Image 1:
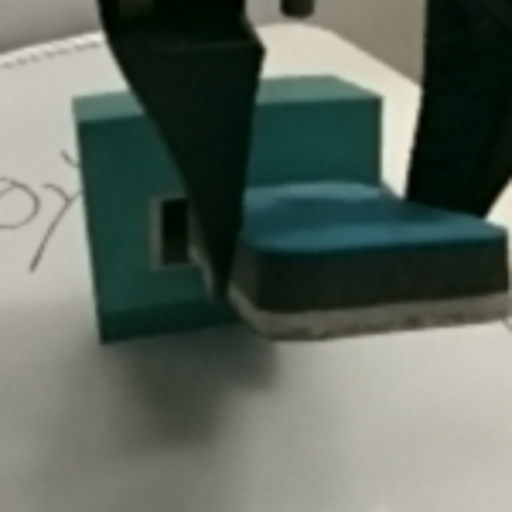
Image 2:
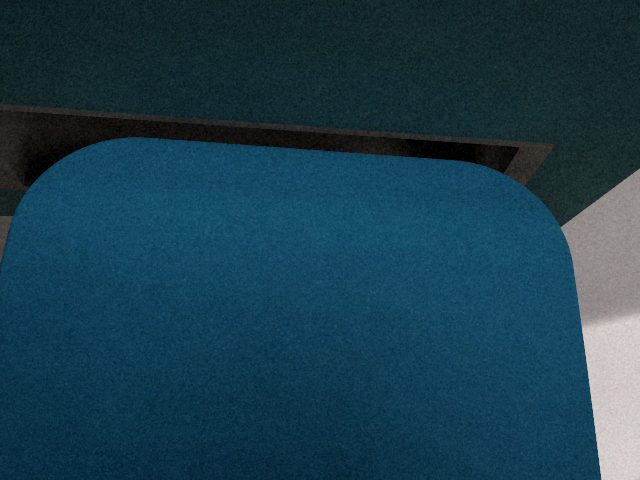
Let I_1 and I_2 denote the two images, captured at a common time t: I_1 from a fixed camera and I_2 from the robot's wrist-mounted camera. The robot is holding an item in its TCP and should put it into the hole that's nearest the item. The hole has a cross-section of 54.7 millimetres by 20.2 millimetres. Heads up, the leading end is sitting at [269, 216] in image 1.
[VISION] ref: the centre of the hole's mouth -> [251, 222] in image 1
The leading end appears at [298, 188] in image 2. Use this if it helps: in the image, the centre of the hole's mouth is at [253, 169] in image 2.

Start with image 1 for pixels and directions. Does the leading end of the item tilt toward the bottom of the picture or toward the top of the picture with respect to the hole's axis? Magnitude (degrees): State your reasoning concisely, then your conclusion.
Leading end at [269, 216]
50 mm back along its center line: [315, 239]
If it were straight, that would be at [317, 270]
The difference has a component of 30.8 px toward the top of the picture
At about 3.86 px/mm, that's 30.8 / 3.86 = 8.0 mm
Its back end leans asin(8.0 / 50) = 9° that way, so its leading end points toward the bottom of the picture
Answer: 9° down
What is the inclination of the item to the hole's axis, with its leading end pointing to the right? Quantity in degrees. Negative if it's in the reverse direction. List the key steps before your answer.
Leading end at [269, 216]
50 mm back along its center line: [315, 239]
If it were straight, that would be at [317, 270]
The difference has a component of 0.7 px to the left
At about 4.06 px/mm, that's 0.7 / 4.06 = 0.2 mm
Its back end leans asin(0.2 / 50) = 0° that way
Answer: 0
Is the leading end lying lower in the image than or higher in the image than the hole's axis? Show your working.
Leading end at [269, 216], hole at [251, 222]
Gap along the axis ≈ 2.7 mm
Pushed straight in, it lands at [267, 213]
Its miss has a component of 7.2 px toward the top of the picture
Scale that way ≈ 3.2 px/mm
Offset = 7.2 / 3.2 = 2.2 mm
Answer: higher
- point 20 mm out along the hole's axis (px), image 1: [267, 242]
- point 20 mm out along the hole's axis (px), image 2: [240, 356]
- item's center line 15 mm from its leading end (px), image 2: [290, 325]
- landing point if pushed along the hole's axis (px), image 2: [299, 164]
